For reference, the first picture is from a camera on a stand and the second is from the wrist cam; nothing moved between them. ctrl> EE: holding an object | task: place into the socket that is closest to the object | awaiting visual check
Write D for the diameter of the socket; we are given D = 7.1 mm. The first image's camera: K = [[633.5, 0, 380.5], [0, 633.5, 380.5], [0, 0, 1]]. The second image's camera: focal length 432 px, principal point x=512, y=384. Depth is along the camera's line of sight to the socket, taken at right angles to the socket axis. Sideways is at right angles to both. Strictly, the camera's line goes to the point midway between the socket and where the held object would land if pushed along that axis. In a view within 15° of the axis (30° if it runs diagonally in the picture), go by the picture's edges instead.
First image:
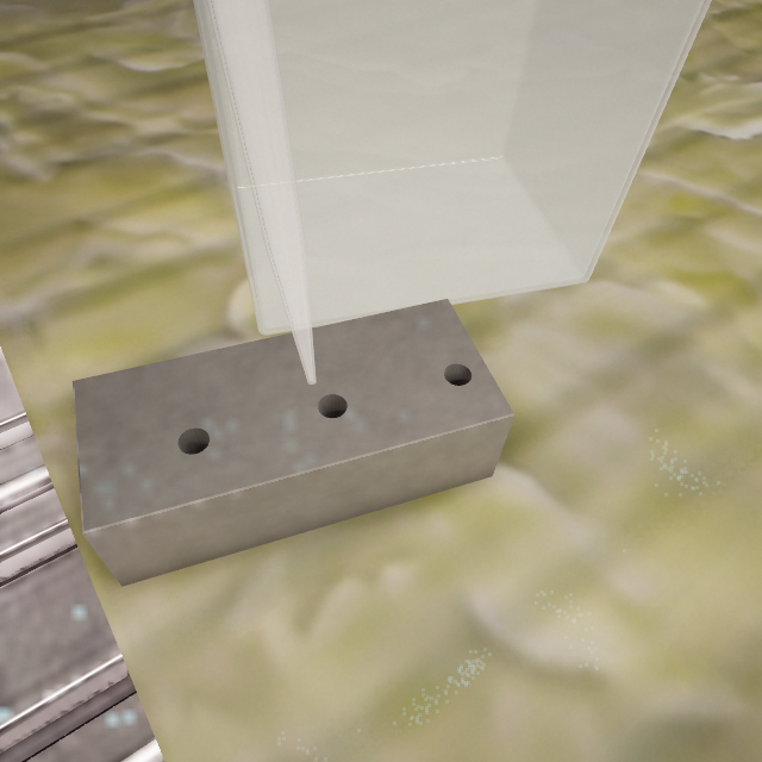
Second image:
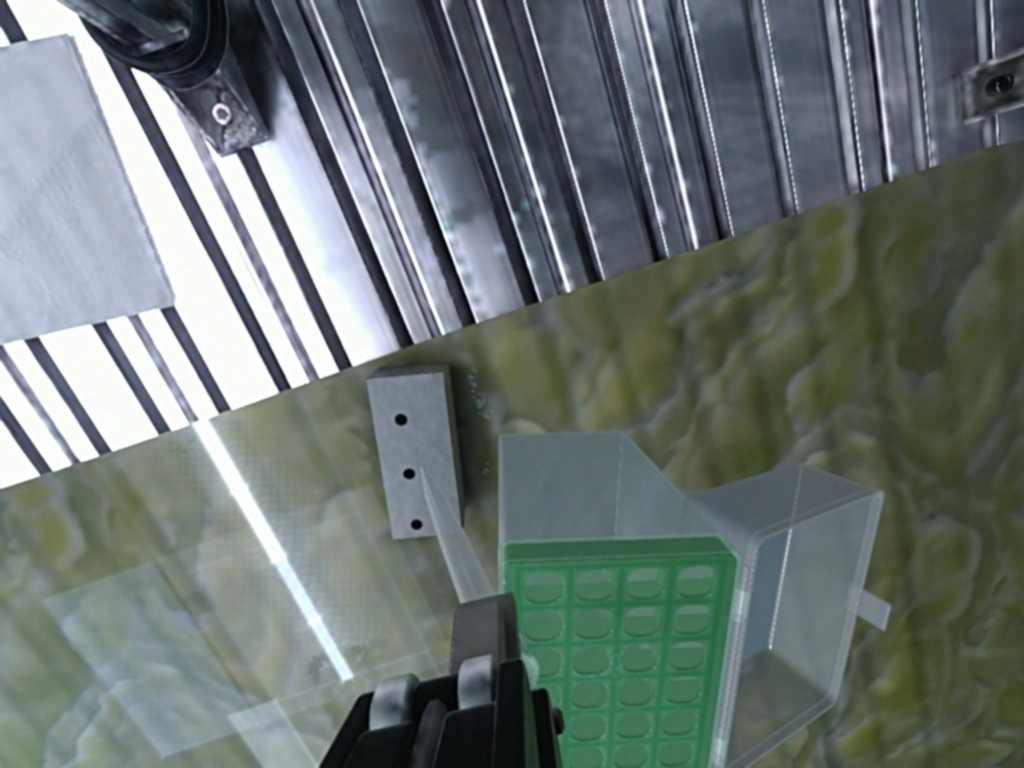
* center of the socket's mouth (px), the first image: x=332, y=406
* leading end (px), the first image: x=312, y=382
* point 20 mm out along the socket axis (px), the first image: x=331, y=351
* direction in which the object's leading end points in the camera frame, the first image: [0.09, 0.80, 0.59]
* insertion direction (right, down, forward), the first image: [-0.04, 0.62, 0.78]
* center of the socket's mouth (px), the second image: x=409, y=473
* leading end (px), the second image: x=422, y=468
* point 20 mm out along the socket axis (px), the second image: x=402, y=490
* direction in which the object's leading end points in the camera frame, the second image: [-0.34, -0.17, 0.92]
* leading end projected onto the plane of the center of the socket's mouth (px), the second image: x=422, y=468
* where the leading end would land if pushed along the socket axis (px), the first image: x=312, y=383
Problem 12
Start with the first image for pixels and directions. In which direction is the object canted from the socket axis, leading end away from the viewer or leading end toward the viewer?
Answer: toward
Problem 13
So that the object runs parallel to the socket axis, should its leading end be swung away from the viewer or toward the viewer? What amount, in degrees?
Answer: away, 16°
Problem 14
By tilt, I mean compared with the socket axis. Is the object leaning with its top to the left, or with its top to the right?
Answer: Top to the left
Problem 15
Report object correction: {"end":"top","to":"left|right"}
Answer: {"end":"top","to":"right"}
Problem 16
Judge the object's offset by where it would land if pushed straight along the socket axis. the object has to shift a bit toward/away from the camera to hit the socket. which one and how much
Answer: toward, 7.3 mm
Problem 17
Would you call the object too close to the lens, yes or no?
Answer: No
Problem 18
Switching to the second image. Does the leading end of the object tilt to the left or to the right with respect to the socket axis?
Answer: left
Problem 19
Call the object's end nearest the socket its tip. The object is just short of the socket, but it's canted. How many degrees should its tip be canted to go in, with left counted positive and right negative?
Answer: -14°
